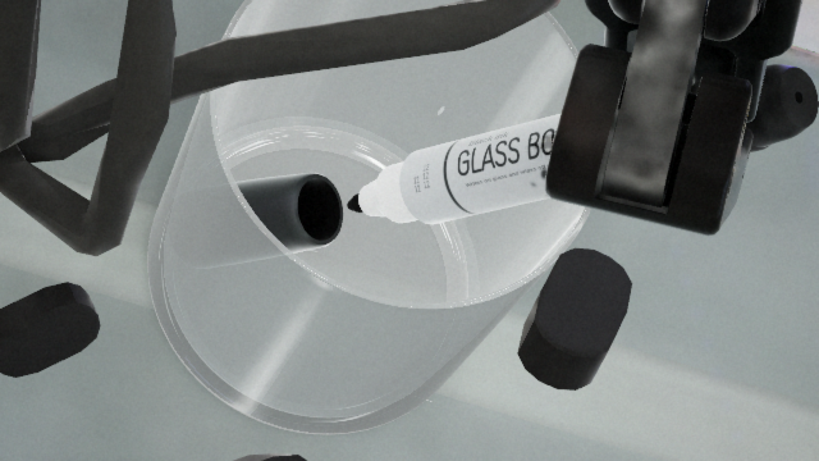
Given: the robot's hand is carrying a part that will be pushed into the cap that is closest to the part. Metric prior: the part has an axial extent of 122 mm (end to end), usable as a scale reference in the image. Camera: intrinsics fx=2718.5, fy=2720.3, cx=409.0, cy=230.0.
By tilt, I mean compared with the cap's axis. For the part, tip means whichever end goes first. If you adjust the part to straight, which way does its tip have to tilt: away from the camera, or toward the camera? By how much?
Toward the camera, 5.2 degrees
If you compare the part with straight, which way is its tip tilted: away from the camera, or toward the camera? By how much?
Away from the camera, 5.2 degrees
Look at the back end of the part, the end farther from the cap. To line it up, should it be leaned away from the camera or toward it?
Away
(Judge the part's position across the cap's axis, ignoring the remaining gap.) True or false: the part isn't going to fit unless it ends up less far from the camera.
True
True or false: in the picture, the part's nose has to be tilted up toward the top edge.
True
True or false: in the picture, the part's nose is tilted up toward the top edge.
False
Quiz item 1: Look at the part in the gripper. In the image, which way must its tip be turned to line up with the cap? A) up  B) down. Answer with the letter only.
A
